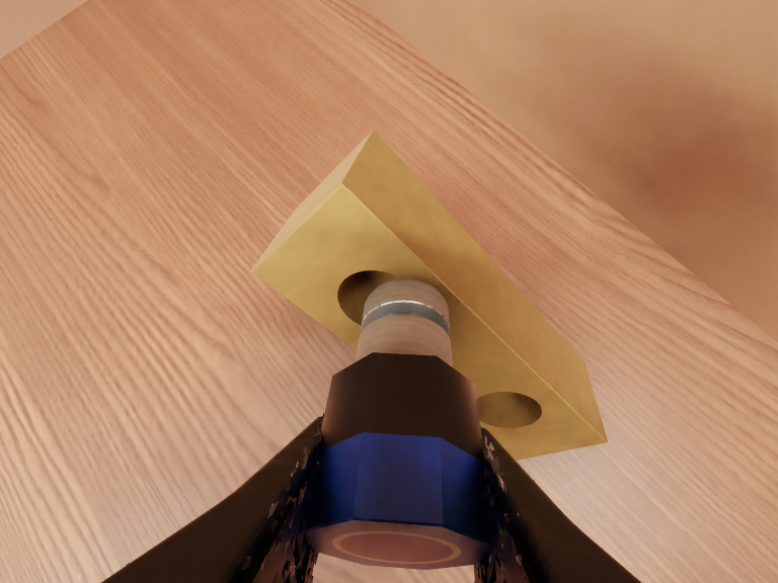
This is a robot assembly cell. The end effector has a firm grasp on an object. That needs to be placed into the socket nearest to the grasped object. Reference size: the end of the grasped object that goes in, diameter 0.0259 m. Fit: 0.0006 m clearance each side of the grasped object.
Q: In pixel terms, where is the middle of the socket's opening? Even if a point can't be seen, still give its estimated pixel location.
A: (378,303)

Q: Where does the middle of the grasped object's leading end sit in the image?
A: (405,307)

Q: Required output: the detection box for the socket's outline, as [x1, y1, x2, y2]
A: [337, 270, 419, 331]

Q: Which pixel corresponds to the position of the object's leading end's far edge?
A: (398,333)

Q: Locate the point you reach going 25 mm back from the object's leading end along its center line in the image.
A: (403,375)

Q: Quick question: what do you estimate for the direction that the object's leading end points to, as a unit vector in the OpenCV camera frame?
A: [0.06, -0.68, 0.73]

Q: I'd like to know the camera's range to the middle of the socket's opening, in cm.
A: 11.7 cm

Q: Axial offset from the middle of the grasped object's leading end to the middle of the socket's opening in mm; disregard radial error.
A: 2.4 mm

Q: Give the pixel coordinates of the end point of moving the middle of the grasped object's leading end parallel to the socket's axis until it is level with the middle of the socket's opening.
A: (406,302)

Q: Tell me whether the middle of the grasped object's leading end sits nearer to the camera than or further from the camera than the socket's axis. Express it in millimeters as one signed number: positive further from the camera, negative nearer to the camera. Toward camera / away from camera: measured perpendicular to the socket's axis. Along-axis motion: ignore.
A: -3.2

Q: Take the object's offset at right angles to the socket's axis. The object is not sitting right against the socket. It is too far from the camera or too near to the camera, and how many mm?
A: Too near to the camera, by 3.2 mm.

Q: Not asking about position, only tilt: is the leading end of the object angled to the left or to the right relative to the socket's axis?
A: Left

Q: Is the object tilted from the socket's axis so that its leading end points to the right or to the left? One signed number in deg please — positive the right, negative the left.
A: -6
